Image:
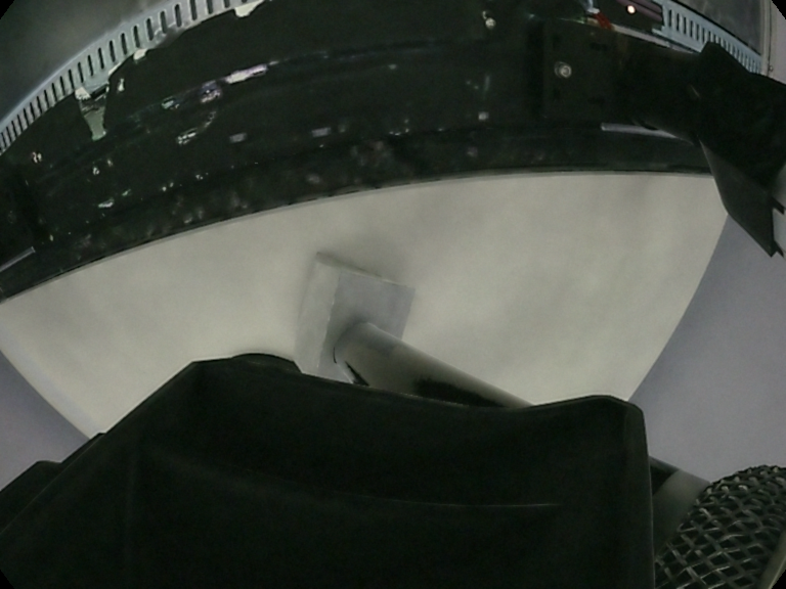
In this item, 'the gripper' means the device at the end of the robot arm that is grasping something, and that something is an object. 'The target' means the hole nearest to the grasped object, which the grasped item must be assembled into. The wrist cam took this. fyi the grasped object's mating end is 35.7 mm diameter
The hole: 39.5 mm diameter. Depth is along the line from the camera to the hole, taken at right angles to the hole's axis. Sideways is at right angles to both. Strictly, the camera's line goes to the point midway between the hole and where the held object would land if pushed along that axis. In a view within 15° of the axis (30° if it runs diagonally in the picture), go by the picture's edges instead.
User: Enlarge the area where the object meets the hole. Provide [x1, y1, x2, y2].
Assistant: [260, 230, 500, 470]
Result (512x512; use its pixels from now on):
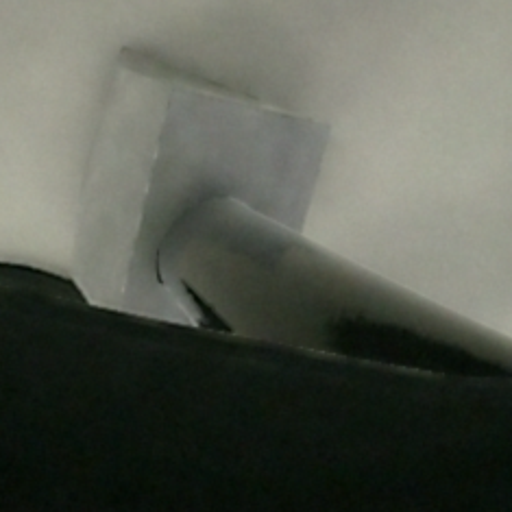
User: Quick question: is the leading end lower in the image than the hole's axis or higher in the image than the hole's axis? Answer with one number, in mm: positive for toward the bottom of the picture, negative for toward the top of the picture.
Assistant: 0
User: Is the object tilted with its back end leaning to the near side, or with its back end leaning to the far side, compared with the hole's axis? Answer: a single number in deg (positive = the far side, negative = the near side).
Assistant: -14.5
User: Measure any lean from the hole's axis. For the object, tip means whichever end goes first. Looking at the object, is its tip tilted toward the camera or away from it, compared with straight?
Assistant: away
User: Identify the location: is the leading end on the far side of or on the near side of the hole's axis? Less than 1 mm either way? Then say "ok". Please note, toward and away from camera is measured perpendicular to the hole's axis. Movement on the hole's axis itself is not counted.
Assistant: near side
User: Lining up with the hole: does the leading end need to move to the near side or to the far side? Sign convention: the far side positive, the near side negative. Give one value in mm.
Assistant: 4
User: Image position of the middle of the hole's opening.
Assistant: [214, 256]
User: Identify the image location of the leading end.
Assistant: [215, 255]
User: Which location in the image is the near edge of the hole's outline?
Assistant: [171, 222]
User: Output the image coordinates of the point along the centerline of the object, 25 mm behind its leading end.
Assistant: [240, 276]
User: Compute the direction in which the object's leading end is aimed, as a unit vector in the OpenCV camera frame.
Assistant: [-0.35, -0.07, 0.93]
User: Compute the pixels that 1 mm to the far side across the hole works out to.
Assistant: 2.6
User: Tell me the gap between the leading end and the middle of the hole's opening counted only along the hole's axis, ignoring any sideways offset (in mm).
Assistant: 6
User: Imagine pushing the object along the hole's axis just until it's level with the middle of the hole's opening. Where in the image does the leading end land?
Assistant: [206, 248]
